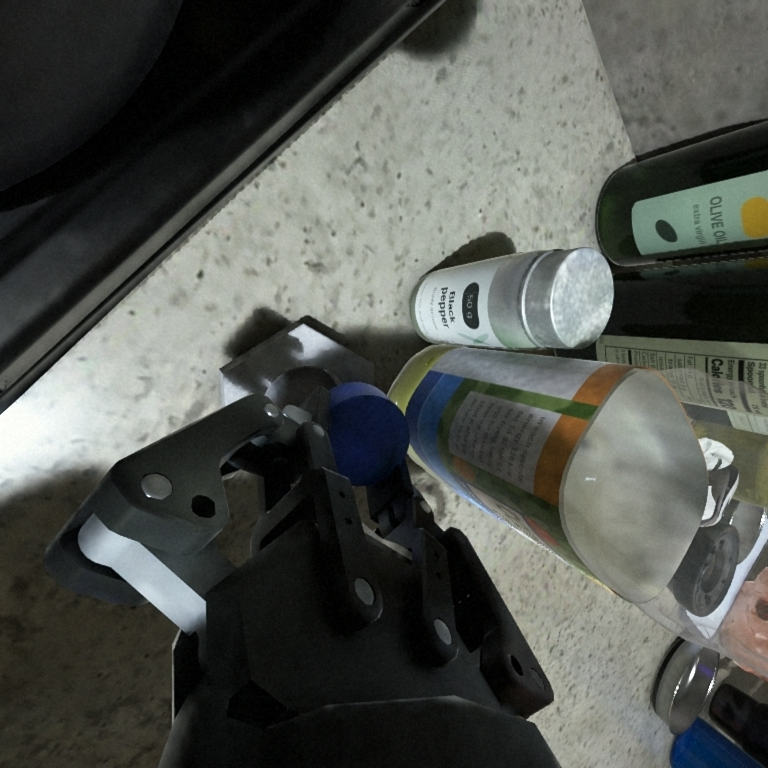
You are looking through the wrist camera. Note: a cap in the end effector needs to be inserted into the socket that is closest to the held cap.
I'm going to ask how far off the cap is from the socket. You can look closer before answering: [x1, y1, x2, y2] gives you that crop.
[230, 290, 480, 540]
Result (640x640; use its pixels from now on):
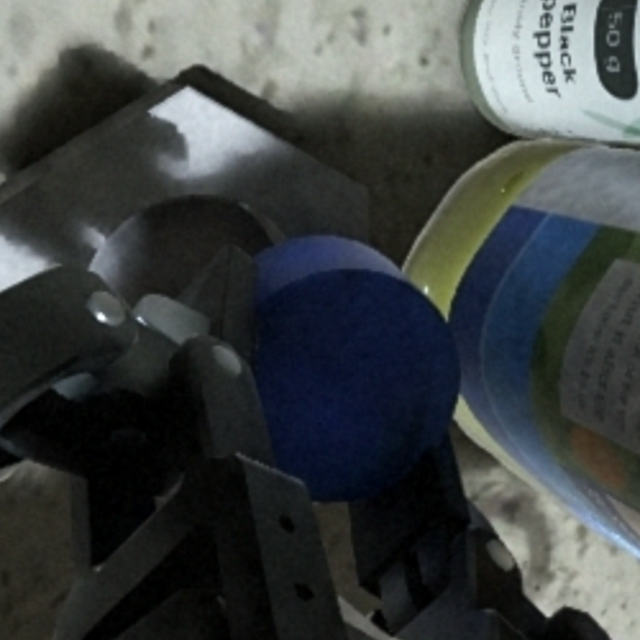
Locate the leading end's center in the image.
(314, 340)
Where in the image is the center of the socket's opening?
(197, 310)
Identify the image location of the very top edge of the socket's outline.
(193, 194)
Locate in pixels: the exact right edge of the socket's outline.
(306, 297)
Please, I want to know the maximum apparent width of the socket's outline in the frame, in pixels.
237
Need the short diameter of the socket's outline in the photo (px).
217
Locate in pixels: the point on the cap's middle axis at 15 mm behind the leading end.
(331, 368)
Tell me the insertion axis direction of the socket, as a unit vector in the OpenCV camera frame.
[-0.47, -0.16, 0.87]
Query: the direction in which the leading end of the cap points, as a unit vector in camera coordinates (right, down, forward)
[-0.27, -0.24, 0.93]
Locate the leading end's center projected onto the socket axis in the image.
(227, 333)
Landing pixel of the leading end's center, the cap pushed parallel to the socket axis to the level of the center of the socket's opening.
(279, 317)
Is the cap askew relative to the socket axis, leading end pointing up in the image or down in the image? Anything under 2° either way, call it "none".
up
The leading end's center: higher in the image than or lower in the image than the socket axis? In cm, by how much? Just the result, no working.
0.4 cm lower
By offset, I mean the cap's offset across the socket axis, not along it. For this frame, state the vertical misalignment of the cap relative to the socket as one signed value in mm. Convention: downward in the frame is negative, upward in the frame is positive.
-4 mm
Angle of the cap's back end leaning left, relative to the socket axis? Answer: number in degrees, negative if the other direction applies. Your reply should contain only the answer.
13
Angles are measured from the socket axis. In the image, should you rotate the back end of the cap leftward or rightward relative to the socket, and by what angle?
Rightward, 13°
